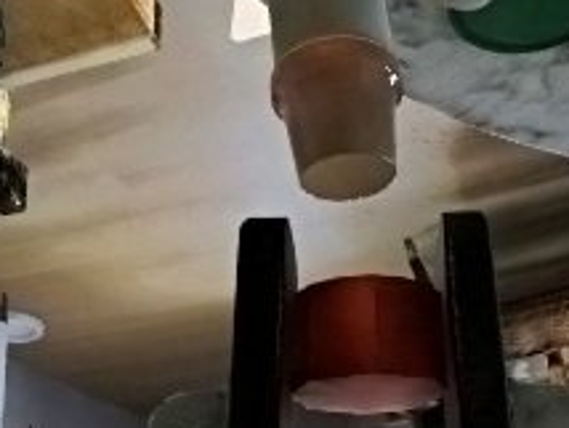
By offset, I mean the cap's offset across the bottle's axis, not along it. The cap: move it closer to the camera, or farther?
Farther

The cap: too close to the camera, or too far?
Too close

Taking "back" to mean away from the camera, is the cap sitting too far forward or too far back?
too far forward

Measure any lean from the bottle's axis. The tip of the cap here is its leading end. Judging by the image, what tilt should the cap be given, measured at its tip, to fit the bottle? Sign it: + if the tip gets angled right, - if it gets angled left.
-5°

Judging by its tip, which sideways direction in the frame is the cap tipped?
Right

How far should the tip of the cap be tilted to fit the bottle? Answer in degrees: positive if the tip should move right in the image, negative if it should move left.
-5°
